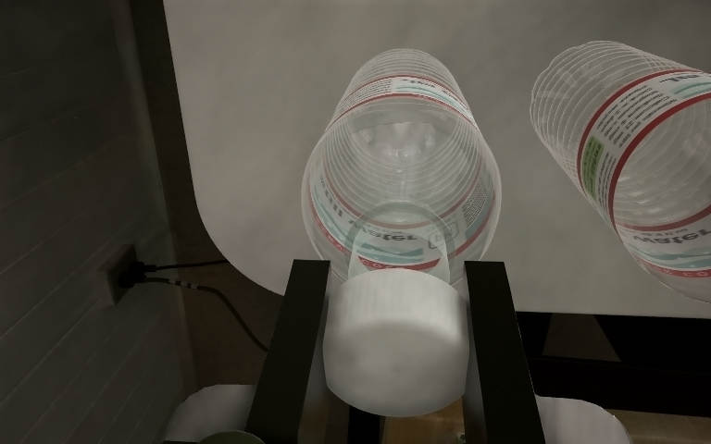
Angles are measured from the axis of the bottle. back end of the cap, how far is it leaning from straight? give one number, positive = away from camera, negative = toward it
+11°
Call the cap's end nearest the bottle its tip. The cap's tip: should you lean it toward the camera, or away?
away
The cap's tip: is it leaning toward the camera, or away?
toward
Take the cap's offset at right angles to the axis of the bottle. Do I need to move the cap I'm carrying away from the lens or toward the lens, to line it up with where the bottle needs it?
I need to move it away from the lens.
